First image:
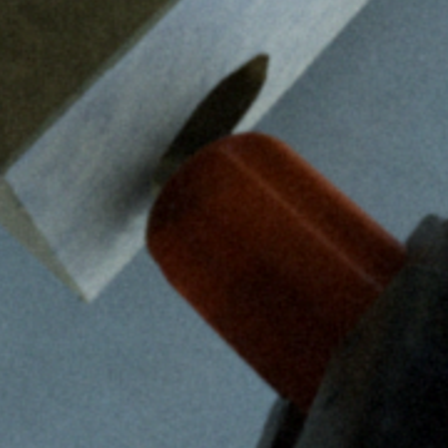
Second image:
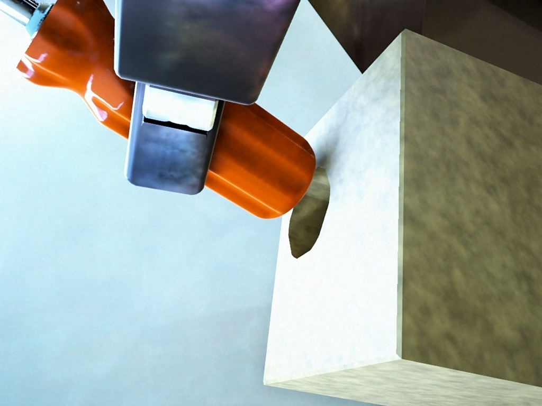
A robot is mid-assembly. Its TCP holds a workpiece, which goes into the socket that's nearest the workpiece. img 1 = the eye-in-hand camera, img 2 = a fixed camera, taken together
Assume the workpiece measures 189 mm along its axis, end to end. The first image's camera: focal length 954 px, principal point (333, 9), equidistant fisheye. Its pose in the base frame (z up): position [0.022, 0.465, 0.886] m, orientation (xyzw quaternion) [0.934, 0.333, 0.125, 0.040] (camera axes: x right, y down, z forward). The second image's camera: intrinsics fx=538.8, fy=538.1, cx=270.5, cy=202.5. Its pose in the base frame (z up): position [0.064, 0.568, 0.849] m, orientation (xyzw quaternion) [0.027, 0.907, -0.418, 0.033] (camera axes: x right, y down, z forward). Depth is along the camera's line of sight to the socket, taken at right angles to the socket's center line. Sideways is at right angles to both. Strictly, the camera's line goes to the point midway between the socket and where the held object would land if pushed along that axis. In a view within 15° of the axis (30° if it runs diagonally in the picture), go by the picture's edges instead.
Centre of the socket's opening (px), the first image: (211, 127)
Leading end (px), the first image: (204, 191)
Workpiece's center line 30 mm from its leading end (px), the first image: (331, 312)
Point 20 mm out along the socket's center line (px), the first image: (305, 203)
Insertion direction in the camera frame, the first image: [-0.78, -0.59, 0.22]
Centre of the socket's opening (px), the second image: (307, 212)
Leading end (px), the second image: (291, 184)
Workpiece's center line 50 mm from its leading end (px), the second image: (161, 99)
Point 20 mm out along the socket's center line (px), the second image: (249, 195)
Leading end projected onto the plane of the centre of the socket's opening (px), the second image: (307, 189)
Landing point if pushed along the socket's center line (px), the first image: (176, 168)

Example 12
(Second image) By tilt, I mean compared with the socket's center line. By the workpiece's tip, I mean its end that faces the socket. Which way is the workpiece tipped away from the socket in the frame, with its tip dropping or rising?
dropping

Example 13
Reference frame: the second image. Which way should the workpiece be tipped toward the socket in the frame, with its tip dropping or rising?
rising

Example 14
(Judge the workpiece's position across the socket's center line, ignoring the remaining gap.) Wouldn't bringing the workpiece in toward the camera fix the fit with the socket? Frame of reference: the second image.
Yes

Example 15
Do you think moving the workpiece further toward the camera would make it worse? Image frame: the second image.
No

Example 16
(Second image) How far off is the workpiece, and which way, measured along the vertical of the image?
7.0 mm toward the top

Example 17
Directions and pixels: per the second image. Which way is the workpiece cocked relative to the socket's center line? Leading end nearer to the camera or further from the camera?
Further

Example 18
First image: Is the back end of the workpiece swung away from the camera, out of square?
No

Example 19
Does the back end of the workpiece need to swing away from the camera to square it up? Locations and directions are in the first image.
Yes
